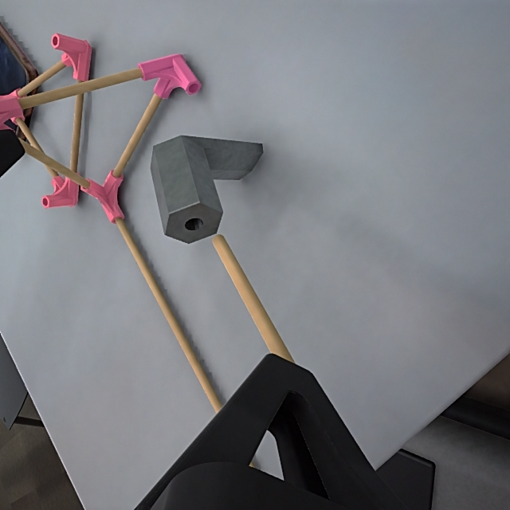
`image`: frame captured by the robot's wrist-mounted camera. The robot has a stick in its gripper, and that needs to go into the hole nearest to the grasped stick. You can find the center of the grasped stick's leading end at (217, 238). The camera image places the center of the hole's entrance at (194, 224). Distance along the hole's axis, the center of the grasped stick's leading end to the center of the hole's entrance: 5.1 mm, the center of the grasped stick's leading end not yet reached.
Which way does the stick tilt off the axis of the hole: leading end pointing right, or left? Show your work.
Leading end at (217, 238)
50 mm back along its center line: (273, 339)
If it were straight, that would be at (253, 361)
The difference has a component of 23.7 px right
At about 3.26 px/mm, that's 23.7 / 3.26 = 7.3 mm
Its back end leans asin(7.3 / 50) = 8° that way, so its leading end points left
=> left
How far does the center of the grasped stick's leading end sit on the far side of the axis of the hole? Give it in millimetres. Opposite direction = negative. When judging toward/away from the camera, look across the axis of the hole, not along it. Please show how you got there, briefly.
Leading end at (217, 238), hole at (194, 224)
Gap along the axis ≈ 5.1 mm
Pushed straight in, it lands at (214, 228)
Its miss has a component of 9.4 px away from the camera
Scale that way ≈ 1.69 px/mm
Offset = 9.4 / 1.69 = 5.6 mm
=> 5.6
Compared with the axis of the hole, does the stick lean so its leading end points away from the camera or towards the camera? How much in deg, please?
10° away
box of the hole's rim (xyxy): [184, 218, 203, 230]
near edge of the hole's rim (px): (192, 218)
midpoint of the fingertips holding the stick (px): (282, 372)
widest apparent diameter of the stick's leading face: 13 px
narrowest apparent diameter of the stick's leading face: 9 px
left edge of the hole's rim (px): (184, 226)
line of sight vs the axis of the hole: 51°
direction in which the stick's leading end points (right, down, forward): [-0.39, -0.63, 0.68]
